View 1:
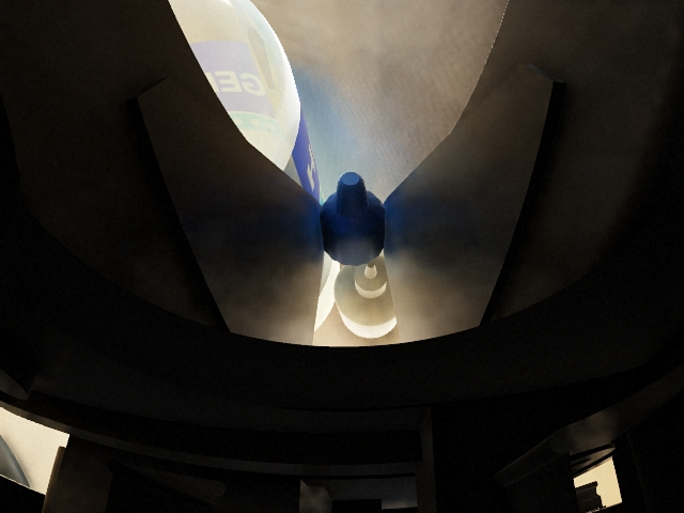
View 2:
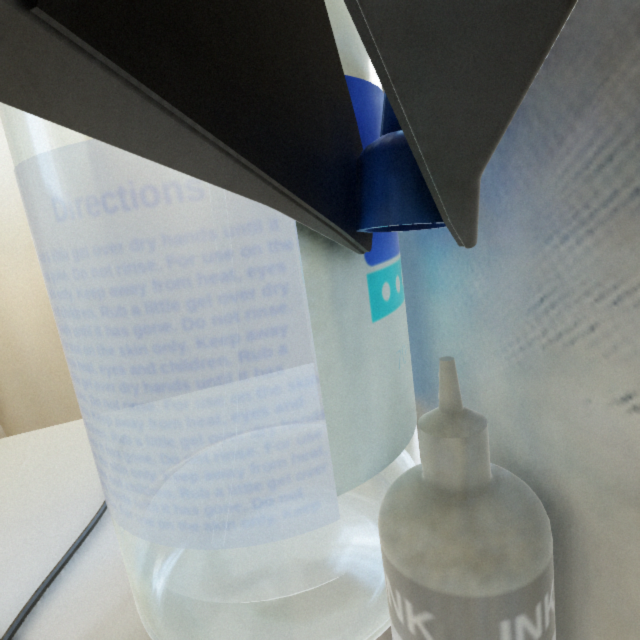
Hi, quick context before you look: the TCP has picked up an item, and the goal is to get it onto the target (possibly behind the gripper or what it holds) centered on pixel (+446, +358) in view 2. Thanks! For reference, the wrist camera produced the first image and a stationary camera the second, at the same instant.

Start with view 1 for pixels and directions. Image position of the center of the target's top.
(370, 264)

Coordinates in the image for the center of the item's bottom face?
(353, 237)

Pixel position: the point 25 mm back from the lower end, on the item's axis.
(350, 185)

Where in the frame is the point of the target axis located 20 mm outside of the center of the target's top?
(370, 244)

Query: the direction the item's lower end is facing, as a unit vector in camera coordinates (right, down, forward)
[0.06, 0.48, 0.88]

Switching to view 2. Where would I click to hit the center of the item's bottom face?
(407, 227)

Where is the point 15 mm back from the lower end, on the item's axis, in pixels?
(404, 147)

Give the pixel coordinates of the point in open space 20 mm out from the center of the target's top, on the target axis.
(438, 260)

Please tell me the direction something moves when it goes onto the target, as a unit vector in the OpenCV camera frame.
[0.14, 0.96, 0.23]

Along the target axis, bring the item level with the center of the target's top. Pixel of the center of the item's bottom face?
(420, 358)

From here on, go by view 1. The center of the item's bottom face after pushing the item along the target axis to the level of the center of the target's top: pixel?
(356, 265)

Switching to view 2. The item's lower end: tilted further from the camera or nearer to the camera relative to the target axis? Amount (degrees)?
Nearer, 7°

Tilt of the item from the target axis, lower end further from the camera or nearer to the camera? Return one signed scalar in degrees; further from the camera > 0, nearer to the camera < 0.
-7

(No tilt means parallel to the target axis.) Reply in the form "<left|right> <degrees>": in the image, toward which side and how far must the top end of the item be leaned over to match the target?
left 3

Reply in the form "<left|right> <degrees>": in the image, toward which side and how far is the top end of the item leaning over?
right 3
